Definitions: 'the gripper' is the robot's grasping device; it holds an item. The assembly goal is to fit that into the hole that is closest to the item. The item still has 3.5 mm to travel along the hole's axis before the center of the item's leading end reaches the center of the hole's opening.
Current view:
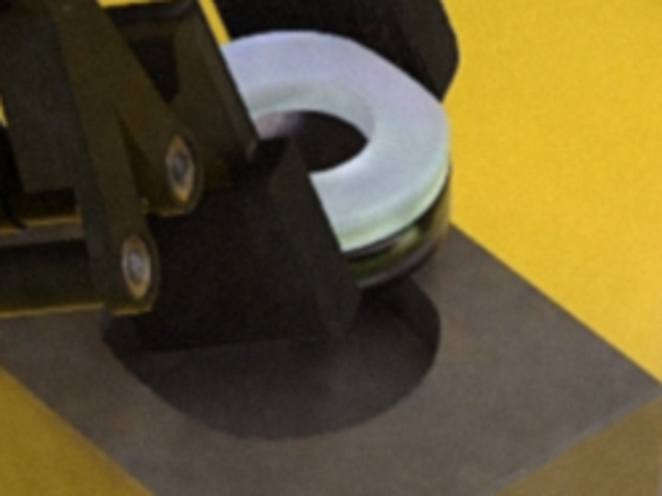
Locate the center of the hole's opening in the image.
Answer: (269, 321)

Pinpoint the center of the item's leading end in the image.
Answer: (299, 209)

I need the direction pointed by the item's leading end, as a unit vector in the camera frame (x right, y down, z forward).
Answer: [-0.04, 0.74, 0.67]

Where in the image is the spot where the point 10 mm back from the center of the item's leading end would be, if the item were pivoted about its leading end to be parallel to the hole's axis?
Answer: (303, 124)

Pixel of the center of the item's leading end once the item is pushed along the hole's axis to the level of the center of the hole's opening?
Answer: (297, 238)

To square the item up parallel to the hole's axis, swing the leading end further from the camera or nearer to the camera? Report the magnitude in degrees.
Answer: 0 degrees

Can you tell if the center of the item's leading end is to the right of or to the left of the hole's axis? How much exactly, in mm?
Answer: Right, 2 mm

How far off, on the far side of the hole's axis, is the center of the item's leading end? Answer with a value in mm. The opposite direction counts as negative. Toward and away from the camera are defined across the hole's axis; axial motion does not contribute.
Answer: 11

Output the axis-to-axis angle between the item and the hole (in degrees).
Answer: 3 degrees
